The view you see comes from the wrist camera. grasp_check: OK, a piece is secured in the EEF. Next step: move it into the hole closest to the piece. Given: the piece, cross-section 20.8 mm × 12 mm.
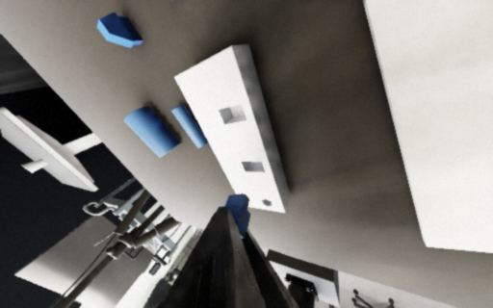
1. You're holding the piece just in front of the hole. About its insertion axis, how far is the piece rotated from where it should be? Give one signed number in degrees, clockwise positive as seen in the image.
-7°

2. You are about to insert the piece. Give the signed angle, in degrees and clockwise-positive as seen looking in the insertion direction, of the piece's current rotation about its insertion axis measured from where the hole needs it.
-7°

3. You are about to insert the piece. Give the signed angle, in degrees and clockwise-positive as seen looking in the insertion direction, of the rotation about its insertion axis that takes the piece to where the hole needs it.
+7°

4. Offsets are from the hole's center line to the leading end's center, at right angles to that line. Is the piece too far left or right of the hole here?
right

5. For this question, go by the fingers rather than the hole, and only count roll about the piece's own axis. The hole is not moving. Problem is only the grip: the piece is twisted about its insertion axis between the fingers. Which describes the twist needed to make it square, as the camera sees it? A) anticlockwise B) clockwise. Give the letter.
A

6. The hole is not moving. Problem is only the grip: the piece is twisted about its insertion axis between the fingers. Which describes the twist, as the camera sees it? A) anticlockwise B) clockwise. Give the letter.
B

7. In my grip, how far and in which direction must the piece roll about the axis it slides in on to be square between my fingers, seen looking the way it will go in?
7° counterclockwise

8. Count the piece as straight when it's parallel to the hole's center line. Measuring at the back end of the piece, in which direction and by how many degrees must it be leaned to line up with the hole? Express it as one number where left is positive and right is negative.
+11°

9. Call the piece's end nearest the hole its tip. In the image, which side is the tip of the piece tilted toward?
Left
